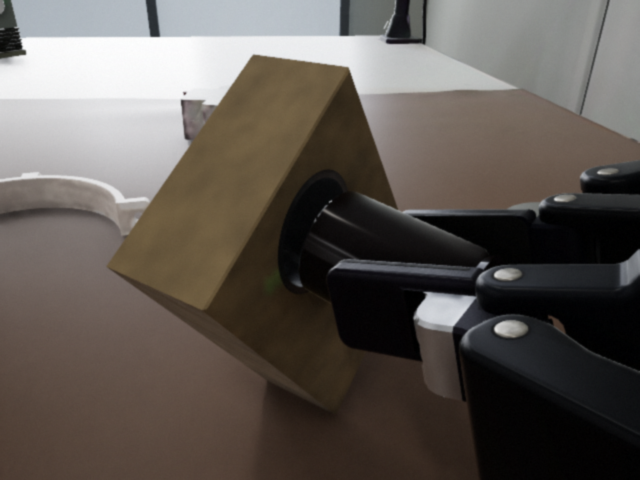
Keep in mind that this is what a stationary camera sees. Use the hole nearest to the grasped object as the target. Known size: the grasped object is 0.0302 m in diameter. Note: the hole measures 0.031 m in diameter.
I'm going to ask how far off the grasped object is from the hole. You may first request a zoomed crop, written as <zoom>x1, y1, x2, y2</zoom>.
<zoom>200, 100, 440, 340</zoom>
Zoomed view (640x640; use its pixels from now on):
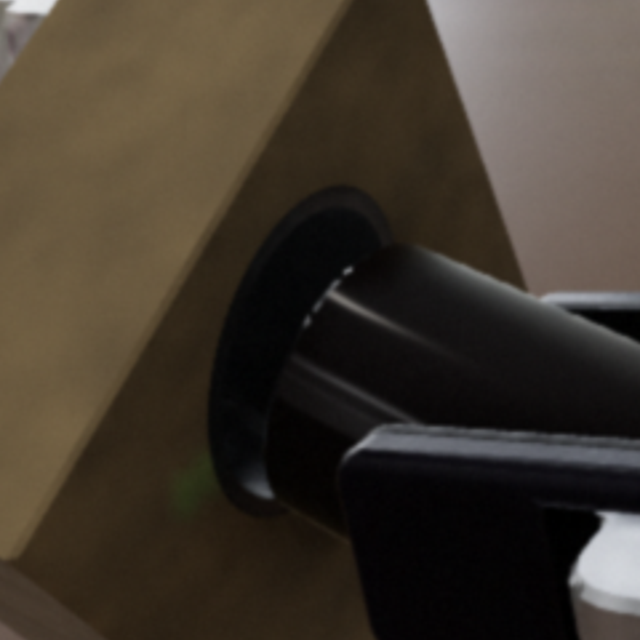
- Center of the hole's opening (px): (311, 354)
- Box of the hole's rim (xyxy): [221, 207, 388, 498]
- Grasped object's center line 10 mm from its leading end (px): (429, 415)
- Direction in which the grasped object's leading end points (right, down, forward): [-0.79, -0.40, 0.46]
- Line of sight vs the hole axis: 61 degrees
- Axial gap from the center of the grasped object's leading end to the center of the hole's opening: 3.3 mm
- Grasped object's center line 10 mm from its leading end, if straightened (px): (433, 402)
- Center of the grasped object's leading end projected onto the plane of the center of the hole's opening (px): (322, 366)
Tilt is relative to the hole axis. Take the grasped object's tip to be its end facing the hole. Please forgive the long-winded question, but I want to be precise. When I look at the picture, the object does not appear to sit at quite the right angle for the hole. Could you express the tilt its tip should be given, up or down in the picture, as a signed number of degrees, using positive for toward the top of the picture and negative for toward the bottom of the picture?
-8°
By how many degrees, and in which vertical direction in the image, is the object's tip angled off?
8° up
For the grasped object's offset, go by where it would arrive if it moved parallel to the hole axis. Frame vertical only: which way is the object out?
Toward the bottom
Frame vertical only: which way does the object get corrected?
Toward the top
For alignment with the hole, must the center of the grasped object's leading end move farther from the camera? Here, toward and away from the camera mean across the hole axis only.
No
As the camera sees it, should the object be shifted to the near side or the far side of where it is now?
the near side
